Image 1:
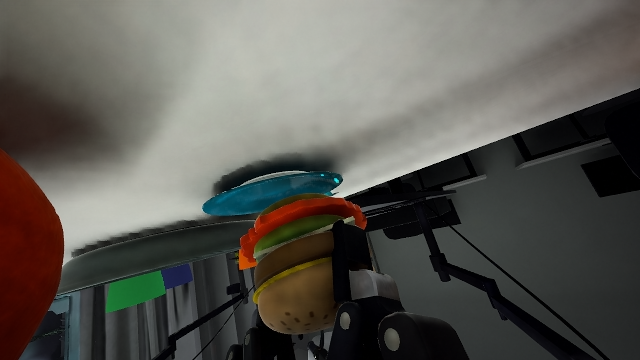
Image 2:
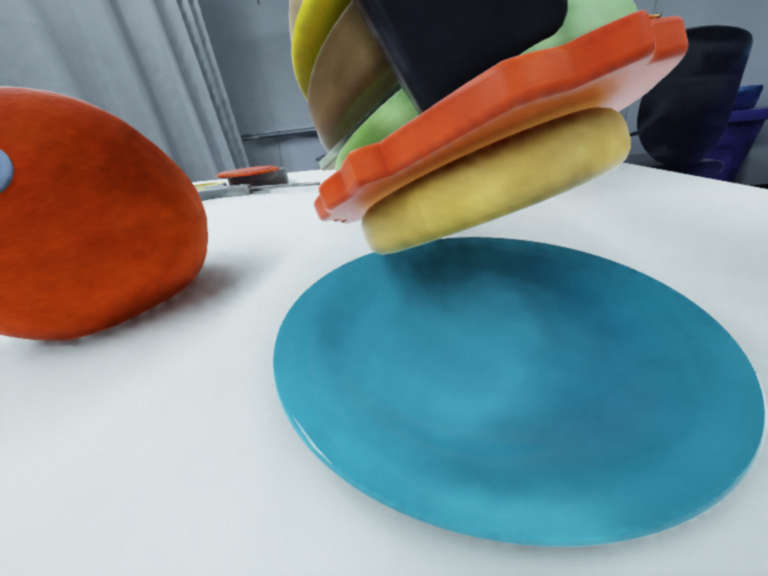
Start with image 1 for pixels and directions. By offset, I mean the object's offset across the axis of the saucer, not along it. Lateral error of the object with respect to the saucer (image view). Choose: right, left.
Right
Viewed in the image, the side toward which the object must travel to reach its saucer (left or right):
Left
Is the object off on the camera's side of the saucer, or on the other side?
the camera's side
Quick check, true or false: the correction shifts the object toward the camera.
False
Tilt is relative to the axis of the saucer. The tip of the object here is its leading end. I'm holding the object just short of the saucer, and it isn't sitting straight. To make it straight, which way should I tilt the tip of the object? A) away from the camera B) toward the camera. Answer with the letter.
B
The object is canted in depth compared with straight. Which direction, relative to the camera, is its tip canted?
Away from the camera
